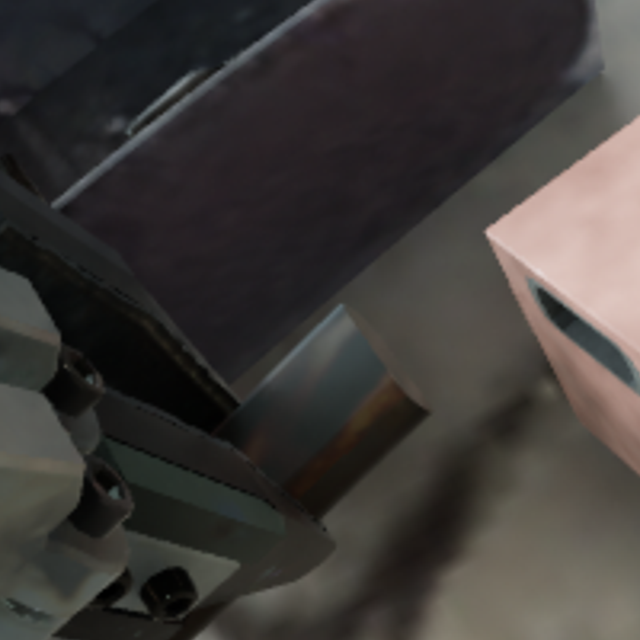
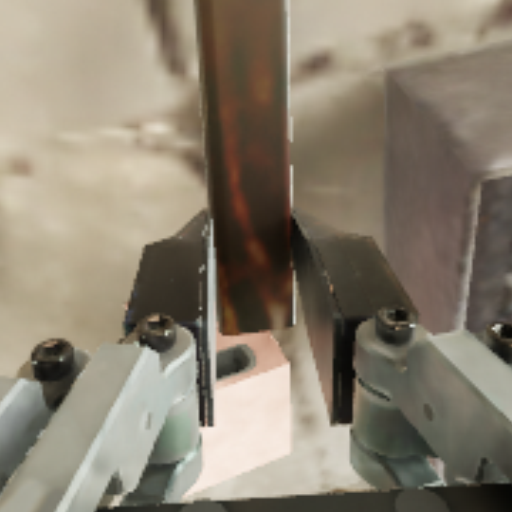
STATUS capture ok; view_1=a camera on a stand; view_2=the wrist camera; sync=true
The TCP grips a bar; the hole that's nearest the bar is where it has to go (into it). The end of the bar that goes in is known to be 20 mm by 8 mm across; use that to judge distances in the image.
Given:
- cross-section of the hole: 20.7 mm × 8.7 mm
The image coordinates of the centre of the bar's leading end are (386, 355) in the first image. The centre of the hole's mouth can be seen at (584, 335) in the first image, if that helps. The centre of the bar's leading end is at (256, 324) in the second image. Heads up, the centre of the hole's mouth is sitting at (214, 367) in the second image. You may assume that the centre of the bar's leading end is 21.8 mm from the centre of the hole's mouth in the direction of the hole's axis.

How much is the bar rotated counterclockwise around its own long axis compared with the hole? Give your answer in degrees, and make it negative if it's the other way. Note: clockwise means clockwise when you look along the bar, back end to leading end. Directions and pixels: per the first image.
-10
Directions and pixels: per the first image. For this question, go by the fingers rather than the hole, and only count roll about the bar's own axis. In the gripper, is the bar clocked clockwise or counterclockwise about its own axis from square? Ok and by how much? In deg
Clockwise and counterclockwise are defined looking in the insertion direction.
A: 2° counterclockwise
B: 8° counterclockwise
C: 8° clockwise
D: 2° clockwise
B
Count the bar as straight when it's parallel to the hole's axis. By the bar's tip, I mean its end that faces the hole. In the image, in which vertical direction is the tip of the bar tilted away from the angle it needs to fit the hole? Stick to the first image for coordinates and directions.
Up
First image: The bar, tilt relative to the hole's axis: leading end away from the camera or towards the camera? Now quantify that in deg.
14° towards
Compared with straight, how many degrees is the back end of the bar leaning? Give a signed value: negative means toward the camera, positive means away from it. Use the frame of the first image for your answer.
+14°
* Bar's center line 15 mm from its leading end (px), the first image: (305, 434)
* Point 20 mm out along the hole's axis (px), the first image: (464, 430)
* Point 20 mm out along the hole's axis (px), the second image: (207, 318)
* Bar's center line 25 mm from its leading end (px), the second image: (251, 234)
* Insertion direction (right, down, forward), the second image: [0.07, 0.83, 0.56]
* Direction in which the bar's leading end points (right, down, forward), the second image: [0.06, 0.95, 0.32]
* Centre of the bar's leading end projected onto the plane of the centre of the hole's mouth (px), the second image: (259, 379)
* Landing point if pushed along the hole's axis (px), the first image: (519, 255)
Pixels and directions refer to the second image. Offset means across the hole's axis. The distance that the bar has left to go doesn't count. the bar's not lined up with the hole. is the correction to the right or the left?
to the left
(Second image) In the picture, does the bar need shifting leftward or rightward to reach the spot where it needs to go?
It needs shifting leftward.
